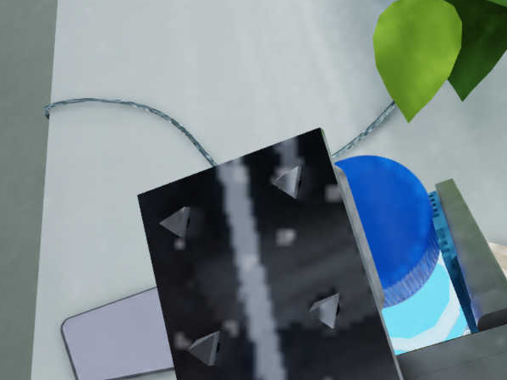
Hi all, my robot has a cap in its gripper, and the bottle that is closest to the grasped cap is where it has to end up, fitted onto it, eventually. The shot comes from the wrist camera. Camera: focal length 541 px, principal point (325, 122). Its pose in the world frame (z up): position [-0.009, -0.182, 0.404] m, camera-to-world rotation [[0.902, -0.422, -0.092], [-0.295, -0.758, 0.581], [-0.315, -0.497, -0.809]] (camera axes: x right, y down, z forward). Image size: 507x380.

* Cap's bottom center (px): (374, 242)
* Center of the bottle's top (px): (399, 285)
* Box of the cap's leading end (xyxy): [312, 181, 441, 309]
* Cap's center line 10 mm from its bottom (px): (366, 231)
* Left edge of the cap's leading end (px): (312, 248)
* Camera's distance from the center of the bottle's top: 18.8 cm
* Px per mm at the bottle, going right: 3.0
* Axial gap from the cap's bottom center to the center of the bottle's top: 20.9 mm
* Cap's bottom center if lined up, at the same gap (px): (385, 268)
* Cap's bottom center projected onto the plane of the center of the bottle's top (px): (389, 261)

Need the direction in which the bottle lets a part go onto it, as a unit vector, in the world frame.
[0.00, 0.00, -1.00]

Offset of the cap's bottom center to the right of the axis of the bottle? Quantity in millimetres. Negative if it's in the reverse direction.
-2.8

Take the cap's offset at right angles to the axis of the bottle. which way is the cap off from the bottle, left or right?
left

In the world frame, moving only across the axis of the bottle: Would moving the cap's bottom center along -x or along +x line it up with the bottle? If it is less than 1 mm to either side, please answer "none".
none

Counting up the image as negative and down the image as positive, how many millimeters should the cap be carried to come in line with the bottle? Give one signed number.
+8.3 mm

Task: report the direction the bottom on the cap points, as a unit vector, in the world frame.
[-0.01, 0.00, -1.00]

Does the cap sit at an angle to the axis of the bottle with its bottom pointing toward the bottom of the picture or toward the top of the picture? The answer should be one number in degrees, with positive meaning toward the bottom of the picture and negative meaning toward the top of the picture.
0

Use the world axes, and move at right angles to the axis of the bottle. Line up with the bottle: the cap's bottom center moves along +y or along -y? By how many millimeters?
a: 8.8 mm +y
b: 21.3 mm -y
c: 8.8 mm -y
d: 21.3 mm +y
c
